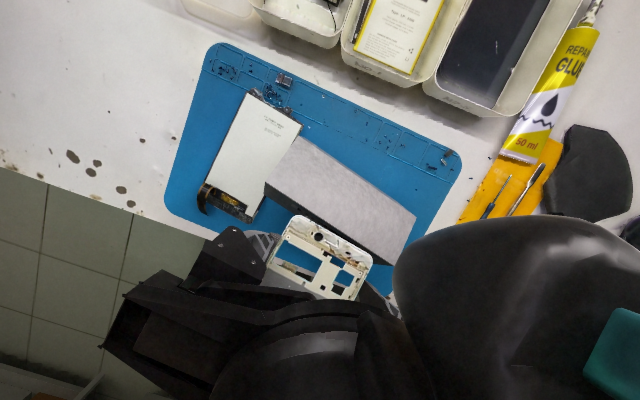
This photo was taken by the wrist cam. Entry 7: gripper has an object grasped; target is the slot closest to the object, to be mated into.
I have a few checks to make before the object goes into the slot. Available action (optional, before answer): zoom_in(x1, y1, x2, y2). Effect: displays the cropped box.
zoom_in(270, 170, 430, 330)
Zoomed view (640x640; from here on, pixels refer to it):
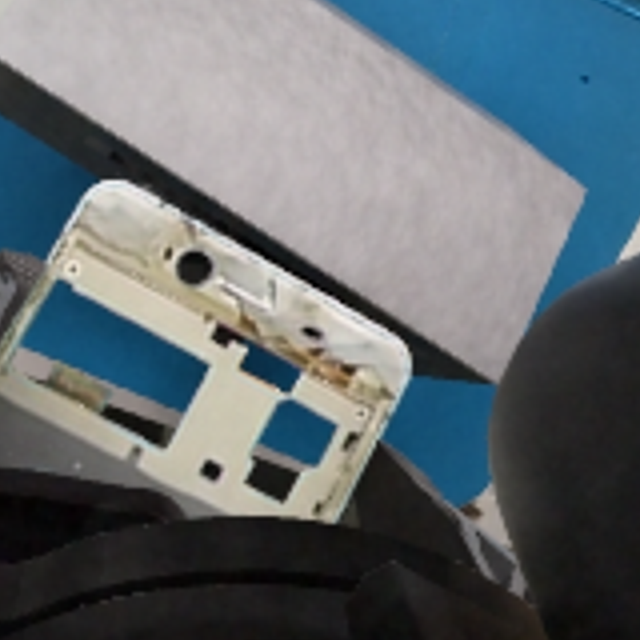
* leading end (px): (263, 259)
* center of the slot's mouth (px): (258, 250)
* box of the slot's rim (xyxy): [107, 150, 408, 342]
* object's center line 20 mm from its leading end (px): (215, 350)
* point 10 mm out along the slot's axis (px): (236, 290)
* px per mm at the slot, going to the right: 4.7
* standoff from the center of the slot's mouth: 5 mm
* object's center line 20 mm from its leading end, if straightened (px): (214, 348)
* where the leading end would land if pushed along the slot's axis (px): (275, 239)
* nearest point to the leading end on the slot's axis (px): (247, 269)
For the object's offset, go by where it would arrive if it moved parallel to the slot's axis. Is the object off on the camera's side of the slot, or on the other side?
the camera's side
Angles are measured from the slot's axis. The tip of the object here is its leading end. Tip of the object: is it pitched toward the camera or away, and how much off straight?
Toward, 9°
